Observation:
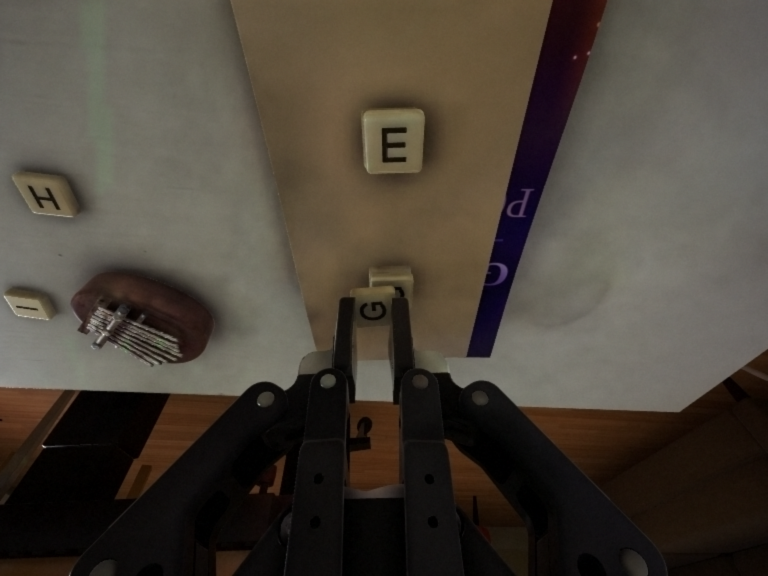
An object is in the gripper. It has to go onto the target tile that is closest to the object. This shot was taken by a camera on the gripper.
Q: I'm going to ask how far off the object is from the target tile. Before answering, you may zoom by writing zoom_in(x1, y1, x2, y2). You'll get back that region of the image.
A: zoom_in(300, 220, 450, 370)
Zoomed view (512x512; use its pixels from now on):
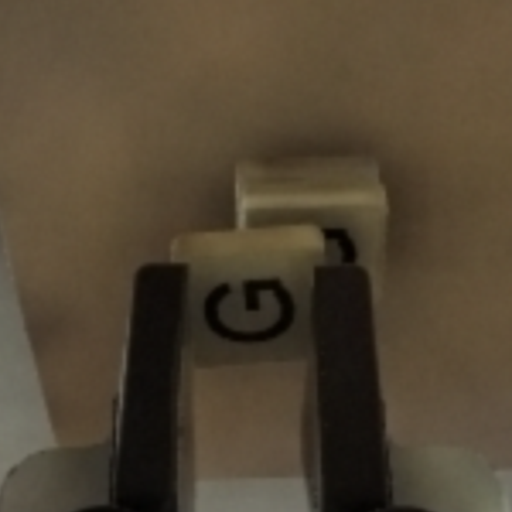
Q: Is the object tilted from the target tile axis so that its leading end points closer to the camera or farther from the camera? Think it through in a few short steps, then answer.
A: If it were straight, the object would be seen about 45° from end-on
It's seen about 39° from end-on
Its back end leans 45 - 39 = 6° closer to the camera, so its leading end points farther from the camera
So: farther
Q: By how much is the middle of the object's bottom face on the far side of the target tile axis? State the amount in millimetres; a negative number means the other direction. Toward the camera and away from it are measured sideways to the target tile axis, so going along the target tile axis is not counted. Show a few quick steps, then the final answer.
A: Leading end at (253, 287), target tile at (314, 259)
Gap along the axis ≈ 5.6 mm
Pushed straight on, it lands at (253, 257)
Its miss has a component of 4.2 px closer to the camera
Scale that way ≈ 5.36 px/mm
Offset = 4.2 / 5.36 = 0.8 mm
So: -0.8
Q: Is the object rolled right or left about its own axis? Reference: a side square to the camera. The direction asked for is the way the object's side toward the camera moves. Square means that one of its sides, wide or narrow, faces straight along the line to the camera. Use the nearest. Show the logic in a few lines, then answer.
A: Across its leading end, its midline runs from (180, 292) to (326, 281)
Square to the camera, that would run from (180, 287) to (326, 287)
So it's rolled about 6° left
So: left
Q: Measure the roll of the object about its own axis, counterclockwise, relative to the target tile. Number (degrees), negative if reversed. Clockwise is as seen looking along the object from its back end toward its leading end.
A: 4
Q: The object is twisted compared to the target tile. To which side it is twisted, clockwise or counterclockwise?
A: Counterclockwise
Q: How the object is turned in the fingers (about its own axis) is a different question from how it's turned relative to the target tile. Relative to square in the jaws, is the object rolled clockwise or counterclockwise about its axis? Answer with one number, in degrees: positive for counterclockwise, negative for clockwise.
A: 5
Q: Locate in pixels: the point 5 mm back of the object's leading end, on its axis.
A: (253, 311)
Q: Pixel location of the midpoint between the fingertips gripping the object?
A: (255, 314)
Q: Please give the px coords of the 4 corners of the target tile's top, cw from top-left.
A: (240, 207), (389, 204), (382, 308), (245, 311)
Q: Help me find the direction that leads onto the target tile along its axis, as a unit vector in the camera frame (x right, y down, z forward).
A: [-0.02, -0.67, 0.74]
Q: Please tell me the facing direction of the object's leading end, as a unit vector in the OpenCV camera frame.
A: [-0.02, -0.58, 0.81]
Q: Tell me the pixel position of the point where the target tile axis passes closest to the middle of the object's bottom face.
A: (316, 289)
